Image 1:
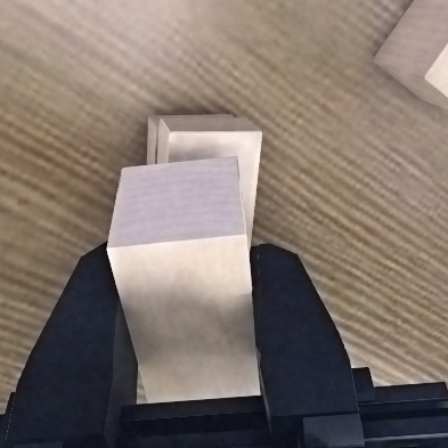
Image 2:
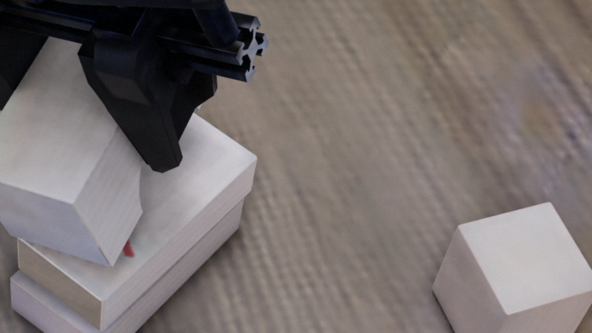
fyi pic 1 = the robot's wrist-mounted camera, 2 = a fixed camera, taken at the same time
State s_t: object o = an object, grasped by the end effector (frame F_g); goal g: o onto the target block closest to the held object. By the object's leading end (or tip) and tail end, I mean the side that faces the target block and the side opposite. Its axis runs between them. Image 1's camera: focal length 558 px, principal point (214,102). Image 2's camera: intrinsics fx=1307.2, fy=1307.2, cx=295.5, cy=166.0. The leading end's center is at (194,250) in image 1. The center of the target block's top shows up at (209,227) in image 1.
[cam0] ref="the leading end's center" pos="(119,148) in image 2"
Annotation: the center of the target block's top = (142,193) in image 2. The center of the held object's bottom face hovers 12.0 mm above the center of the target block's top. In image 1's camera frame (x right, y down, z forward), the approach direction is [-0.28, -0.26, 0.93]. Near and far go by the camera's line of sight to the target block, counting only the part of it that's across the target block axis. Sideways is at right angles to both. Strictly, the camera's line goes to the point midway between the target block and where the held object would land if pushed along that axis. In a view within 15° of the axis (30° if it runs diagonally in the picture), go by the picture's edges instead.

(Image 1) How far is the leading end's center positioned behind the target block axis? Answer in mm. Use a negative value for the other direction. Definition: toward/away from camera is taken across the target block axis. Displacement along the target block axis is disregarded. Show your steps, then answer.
Image 1: leading end at (194,250), target block at (209,227)
Image 2: leading end at (119,148), target block at (142,193)
Let g be the gap along the axis, d the offset away from image 1's camera, and s the offset to the right in image 1
s ≈ -7.0 mm
In image 1 it looks 3.2 mm out along the axis: 0.53 g + 0.85 d + 0.03 s = 3.2
In image 2 it looks 10.7 mm out along the axis: 0.6 g - 0.79 d - 0.11 s = 10.7
Solving: g = 12.0 mm, d = -3.5 mm
Answer: -3.5
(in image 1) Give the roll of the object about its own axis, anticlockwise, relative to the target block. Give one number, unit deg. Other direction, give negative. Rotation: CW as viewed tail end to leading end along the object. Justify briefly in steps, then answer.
Across its leading end, its midline runs from (141,255) to (246,245)
Matched to the target block, that would run from (141,246) to (246,253)
So it's rolled about 13° anticlockwise
Answer: 13
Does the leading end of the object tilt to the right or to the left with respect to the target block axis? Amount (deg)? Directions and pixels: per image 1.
Right, 19°
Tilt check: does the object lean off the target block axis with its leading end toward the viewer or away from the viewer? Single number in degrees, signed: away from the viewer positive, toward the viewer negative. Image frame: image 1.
-8
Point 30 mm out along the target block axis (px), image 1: (241,282)
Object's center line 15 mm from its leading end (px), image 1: (194,292)
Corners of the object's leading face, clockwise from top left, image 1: (121,166), (237,154), (253,319), (158,328)
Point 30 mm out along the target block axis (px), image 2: (148,117)
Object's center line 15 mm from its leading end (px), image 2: (100,113)
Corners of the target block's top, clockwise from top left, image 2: (13,233), (175,97), (260,156), (103,302)
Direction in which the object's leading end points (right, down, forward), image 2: [0.19, 0.54, 0.82]
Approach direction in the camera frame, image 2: [-0.14, 0.61, 0.78]
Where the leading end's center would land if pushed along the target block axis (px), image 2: (117,177)
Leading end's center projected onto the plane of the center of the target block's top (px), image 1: (184,230)
